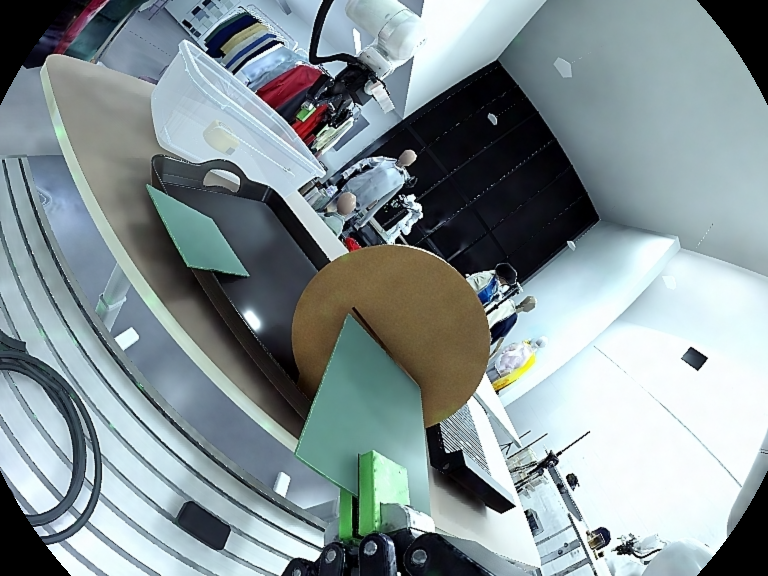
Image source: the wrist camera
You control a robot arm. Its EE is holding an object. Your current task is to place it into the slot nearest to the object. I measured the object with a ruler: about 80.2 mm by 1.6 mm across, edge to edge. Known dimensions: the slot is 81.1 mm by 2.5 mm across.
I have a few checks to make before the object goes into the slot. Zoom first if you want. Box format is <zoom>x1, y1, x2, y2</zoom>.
<zoom>230, 250, 460, 480</zoom>
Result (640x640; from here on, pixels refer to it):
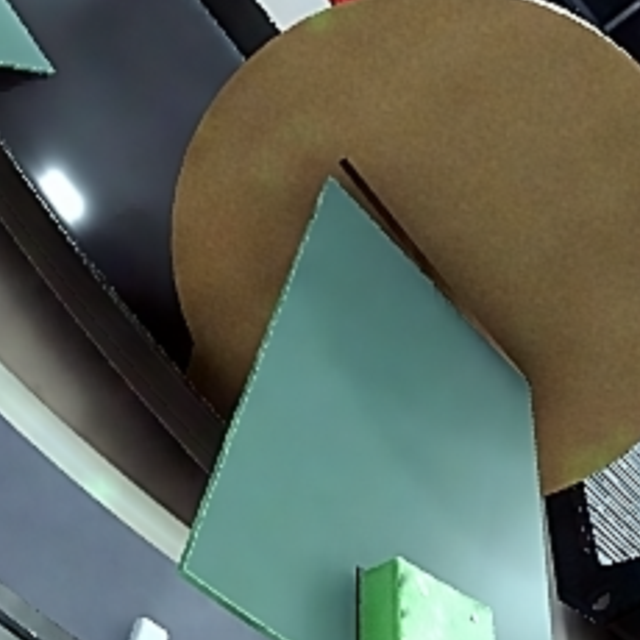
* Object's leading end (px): [433, 288]
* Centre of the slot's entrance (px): [437, 278]
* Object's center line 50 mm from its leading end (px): [424, 413]
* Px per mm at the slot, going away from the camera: 3.5
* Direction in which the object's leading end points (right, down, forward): [0.04, -0.32, 0.95]
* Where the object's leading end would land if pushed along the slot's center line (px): [437, 277]
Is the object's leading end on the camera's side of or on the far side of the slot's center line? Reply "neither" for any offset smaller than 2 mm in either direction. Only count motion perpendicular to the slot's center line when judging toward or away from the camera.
neither
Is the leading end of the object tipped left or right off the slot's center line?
Left
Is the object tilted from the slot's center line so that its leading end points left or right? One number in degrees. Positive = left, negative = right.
7
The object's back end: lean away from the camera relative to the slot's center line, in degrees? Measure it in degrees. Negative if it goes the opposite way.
8
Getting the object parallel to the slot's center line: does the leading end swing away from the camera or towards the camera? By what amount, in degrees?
Away, 8 deg
